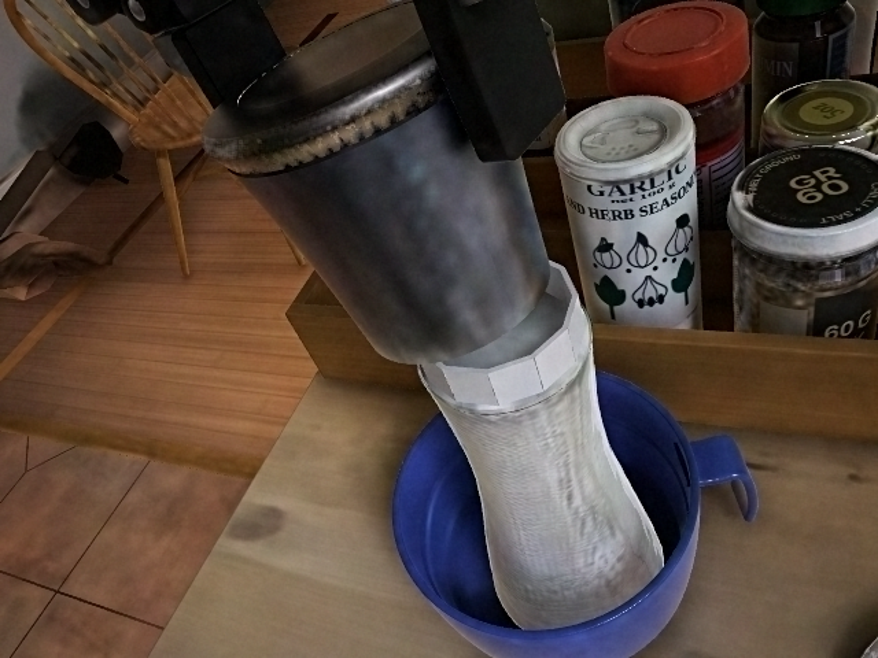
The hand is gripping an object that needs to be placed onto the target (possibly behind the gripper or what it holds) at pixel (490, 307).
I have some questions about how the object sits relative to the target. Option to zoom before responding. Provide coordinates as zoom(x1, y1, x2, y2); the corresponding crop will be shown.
zoom(240, 0, 740, 500)
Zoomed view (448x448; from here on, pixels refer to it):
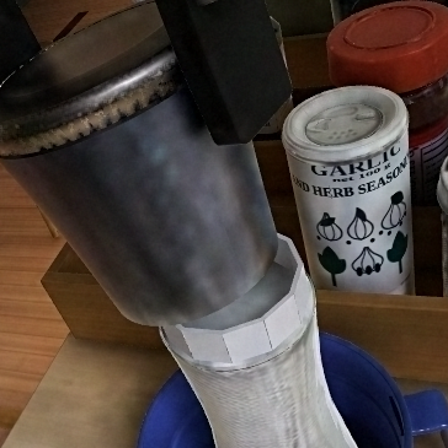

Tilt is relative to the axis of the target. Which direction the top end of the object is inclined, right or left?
It is inclined to the left.

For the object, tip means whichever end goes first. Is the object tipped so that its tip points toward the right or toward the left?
Its tip points toward the right.

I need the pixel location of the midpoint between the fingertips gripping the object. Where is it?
[148, 154]

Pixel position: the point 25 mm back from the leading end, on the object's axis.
[157, 190]

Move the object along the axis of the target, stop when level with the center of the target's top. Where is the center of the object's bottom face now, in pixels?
[201, 285]

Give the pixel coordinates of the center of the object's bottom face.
[194, 266]

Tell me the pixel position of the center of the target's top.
[224, 275]

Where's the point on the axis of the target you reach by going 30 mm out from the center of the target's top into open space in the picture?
[196, 191]

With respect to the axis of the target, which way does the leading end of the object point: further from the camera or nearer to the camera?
Nearer

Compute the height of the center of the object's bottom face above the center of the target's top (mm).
7.6

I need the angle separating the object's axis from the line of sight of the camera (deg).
59
